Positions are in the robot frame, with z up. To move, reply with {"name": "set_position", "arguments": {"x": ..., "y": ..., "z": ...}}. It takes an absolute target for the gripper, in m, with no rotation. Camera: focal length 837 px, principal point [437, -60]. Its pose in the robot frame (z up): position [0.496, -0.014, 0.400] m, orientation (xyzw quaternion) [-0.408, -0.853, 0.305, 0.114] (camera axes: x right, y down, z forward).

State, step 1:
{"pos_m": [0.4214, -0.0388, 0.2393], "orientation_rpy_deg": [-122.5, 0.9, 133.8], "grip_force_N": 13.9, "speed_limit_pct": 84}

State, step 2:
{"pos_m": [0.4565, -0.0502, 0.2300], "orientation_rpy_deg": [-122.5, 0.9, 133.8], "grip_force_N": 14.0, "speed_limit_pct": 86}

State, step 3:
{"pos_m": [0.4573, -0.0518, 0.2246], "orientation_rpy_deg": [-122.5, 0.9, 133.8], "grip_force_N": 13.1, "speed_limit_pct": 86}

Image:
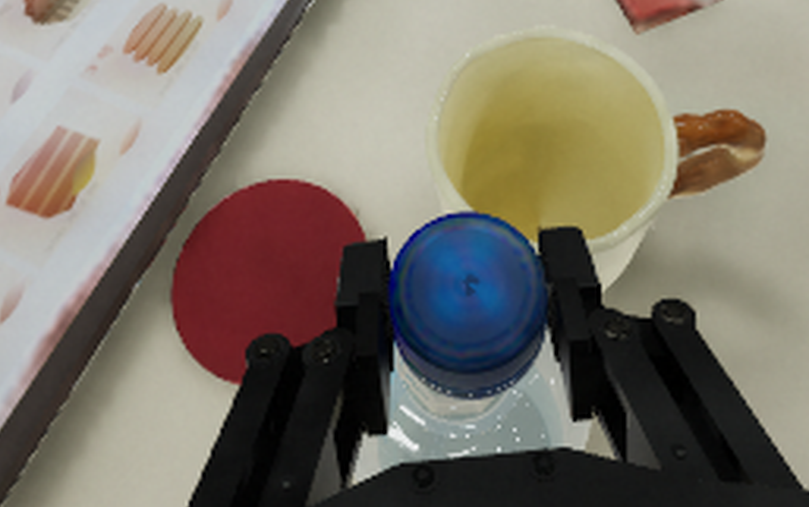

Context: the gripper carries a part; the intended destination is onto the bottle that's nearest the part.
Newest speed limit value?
86%
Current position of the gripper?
[0.4573, -0.0518, 0.2246]
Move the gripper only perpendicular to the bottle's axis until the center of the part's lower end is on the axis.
{"name": "set_position", "arguments": {"x": 0.4613, "y": -0.0528, "z": 0.2246}}
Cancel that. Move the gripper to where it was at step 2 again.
{"name": "set_position", "arguments": {"x": 0.4565, "y": -0.0502, "z": 0.2300}}
